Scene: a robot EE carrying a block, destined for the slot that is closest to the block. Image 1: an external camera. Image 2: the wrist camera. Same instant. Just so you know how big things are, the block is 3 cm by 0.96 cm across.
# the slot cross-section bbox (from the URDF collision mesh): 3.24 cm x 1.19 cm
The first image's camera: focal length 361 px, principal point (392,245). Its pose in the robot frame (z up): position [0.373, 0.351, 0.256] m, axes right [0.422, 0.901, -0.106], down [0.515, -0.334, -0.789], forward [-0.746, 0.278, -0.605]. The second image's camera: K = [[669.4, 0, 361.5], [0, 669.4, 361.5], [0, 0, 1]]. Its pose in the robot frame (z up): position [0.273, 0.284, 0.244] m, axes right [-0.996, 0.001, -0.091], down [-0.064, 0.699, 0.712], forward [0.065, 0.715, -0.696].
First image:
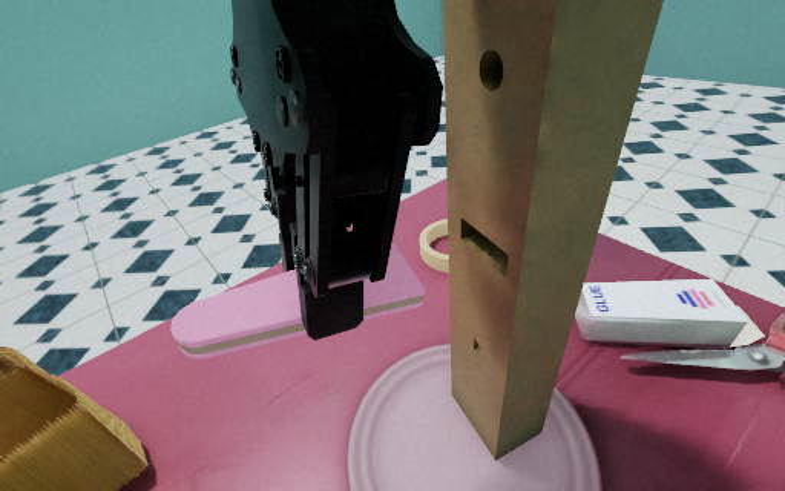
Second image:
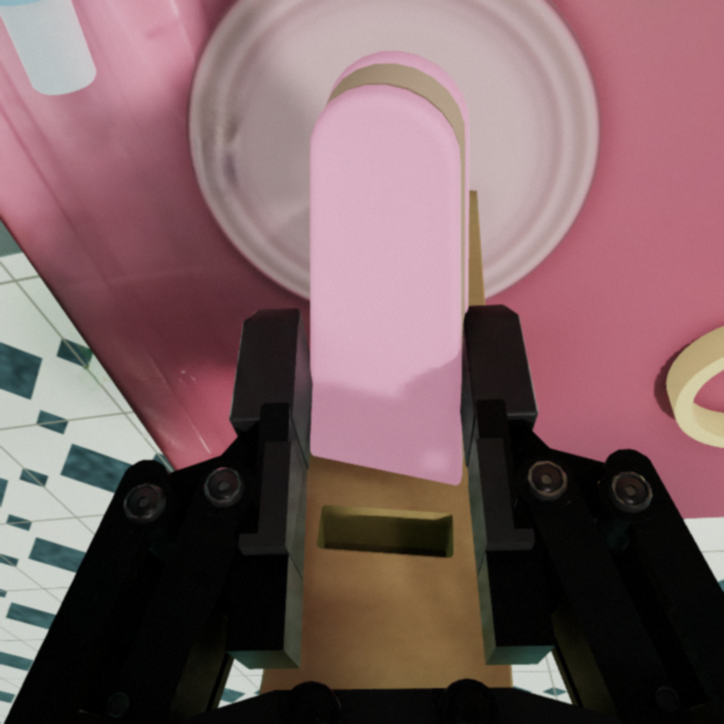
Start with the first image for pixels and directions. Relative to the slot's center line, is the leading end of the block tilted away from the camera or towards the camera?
away
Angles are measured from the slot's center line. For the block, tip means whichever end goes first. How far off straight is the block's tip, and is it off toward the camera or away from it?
6°, away from the camera
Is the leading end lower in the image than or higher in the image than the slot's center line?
higher
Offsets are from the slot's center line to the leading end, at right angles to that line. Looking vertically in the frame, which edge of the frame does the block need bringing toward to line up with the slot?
The bottom edge
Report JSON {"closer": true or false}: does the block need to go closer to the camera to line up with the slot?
{"closer": false}
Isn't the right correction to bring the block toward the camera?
No
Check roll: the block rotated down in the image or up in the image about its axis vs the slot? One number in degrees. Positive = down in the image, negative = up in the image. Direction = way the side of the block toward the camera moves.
9
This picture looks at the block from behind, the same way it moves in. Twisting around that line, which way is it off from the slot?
Clockwise.
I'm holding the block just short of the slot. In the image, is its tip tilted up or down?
Down
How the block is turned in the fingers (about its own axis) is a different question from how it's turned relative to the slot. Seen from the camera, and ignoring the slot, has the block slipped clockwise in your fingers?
Yes
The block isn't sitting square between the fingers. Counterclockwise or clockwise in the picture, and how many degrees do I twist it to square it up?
Counterclockwise, 14°
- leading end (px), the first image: (406,270)
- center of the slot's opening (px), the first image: (482,246)
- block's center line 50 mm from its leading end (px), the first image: (275,306)
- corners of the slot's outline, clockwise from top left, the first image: (460,217), (508,255), (506,278), (460,238)
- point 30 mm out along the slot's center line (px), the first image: (420,271)
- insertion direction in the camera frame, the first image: [0.90, -0.33, 0.28]
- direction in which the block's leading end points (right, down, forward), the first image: [0.90, -0.22, 0.36]
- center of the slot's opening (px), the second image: (385,530)
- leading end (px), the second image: (388,451)
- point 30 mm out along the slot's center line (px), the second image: (389,456)
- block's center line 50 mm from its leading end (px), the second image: (393,277)
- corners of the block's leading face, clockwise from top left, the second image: (322,416), (466,445), (459,488), (309,456)
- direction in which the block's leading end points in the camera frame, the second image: [0.02, 0.59, 0.81]
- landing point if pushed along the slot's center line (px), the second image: (384,542)
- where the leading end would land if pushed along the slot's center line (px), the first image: (482,240)
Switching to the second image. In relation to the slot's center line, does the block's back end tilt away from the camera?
no
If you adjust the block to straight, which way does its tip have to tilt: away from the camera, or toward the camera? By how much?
Toward the camera, 8 degrees
